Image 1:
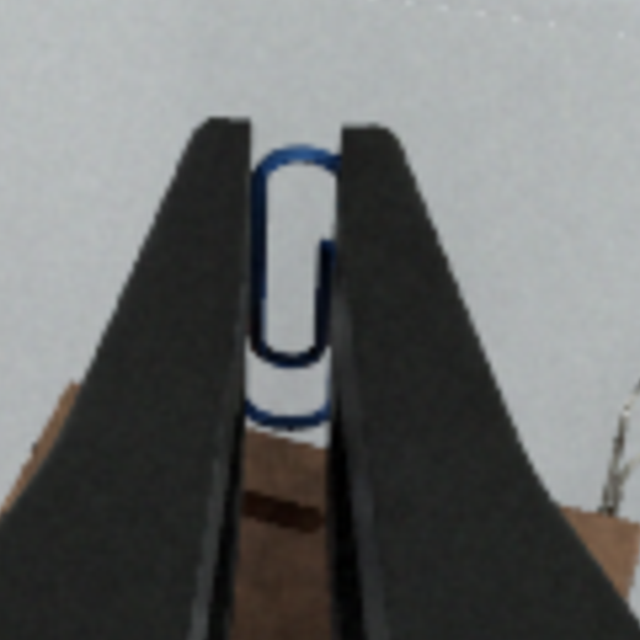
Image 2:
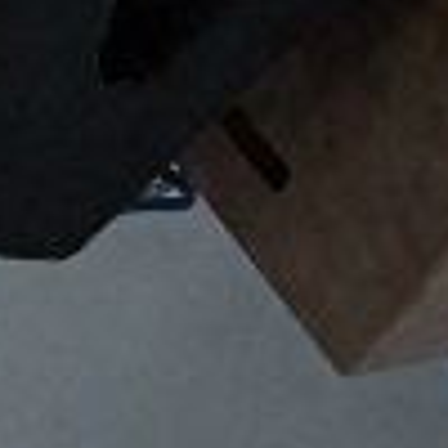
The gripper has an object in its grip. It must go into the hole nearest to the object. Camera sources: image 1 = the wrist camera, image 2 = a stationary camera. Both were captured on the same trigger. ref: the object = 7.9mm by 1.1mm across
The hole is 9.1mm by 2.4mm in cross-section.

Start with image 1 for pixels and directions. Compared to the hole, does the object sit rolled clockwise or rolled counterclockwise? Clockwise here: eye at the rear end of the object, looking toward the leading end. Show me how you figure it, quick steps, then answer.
Across its leading end, its midline runs from (242, 425) to (329, 430)
Matched to the hole, that would run from (244, 417) to (328, 439)
So it's rolled about 14° counterclockwise
=> counterclockwise

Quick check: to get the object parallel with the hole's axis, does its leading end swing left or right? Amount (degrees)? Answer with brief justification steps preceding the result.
Leading end at (285, 428)
20 mm back along its center line: (292, 236)
If it were straight, that would be at (294, 221)
The difference has a component of 1.7 px left
At about 15.82 px/mm, that's 1.7 / 15.82 = 0.1 mm
Its rear end leans asin(0.1 / 20) = 0° that way
=> 0 degrees

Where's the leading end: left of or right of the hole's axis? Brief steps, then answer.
Leading end at (285, 428), hole at (261, 507)
Gap along the axis ≈ 4.3 mm
Pushed straight in, it lands at (284, 466)
Its miss has a component of 21.3 px right
Scale that way ≈ 14.11 px/mm
Offset = 21.3 / 14.11 = 1.5 mm
=> right

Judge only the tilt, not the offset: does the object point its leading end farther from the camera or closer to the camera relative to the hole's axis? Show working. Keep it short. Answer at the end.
Leading end at (285, 428)
20 mm back along its center line: (292, 236)
If it were straight, that would be at (294, 221)
The difference has a component of 14.4 px closer to the camera
At about 10.84 px/mm, that's 14.4 / 10.84 = 1.3 mm
Its rear end leans asin(1.3 / 20) = 4° that way, so its leading end points farther from the camera
=> farther

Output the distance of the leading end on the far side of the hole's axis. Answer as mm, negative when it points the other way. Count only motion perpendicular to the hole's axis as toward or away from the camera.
3.9

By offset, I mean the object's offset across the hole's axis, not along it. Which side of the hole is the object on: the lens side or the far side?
the far side
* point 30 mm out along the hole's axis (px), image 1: (270, 195)
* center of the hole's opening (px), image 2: (251, 143)
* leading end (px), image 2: (183, 181)
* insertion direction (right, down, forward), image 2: [0.82, -0.03, 0.57]
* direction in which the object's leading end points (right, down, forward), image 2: [0.80, 0.03, 0.60]
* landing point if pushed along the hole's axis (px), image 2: (221, 177)
